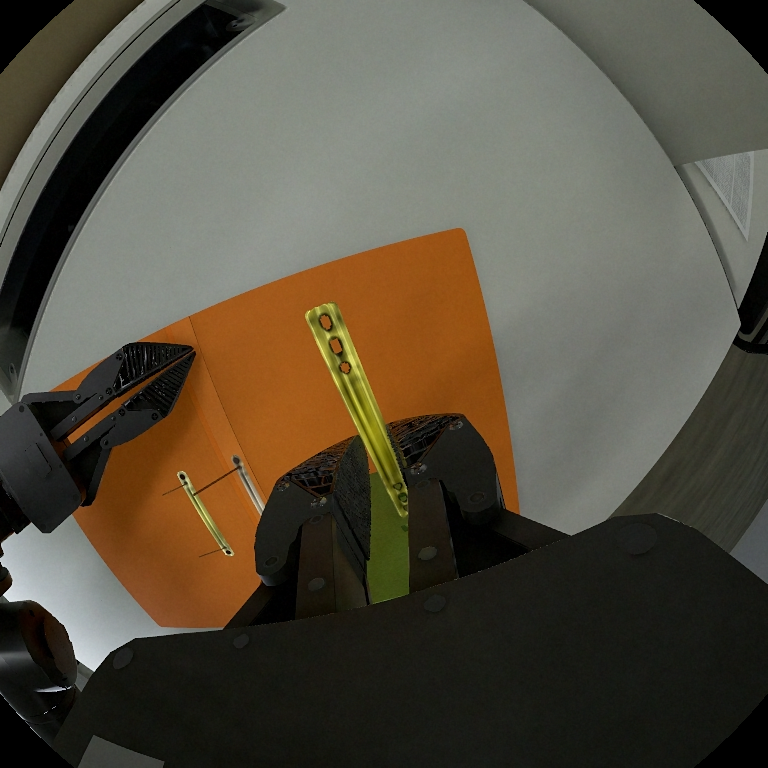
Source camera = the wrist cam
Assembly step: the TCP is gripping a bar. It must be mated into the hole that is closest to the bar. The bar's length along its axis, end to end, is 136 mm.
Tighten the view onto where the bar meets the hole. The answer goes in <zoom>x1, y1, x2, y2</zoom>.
<zoom>370, 440, 480, 550</zoom>
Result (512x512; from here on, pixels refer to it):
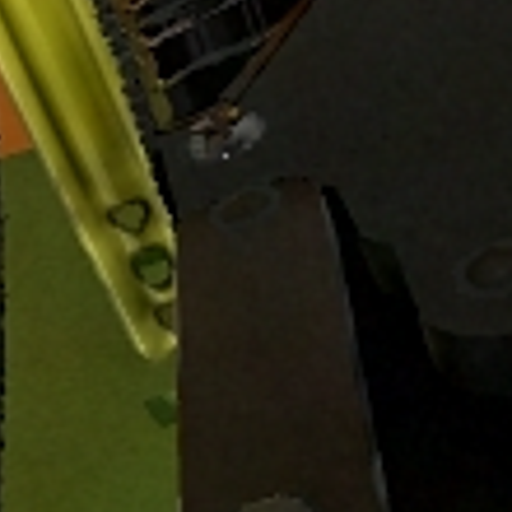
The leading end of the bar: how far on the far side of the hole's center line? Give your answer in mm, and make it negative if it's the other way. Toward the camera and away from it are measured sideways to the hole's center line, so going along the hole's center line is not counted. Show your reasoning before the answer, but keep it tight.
Leading end at (189, 345), hole at (213, 394)
Gap along the axis ≈ 7.4 mm
Pushed straight in, it lands at (204, 385)
Its miss has a component of 11.6 px away from the camera
Scale that way ≈ 4.71 px/mm
Offset = 11.6 / 4.71 = 2.5 mm
Answer: 2.5
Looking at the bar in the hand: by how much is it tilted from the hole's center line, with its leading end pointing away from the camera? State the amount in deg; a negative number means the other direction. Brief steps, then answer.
If it were straight, the bar would be seen about 52° from end-on
It's seen about 37° from end-on
Its rear end leans 52 - 37 = 15° towards the camera, so its leading end points away from the camera
Answer: 15
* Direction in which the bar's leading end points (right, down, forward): [0.30, 0.80, 0.52]
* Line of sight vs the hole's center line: 50°
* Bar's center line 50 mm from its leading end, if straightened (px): (72, 28)
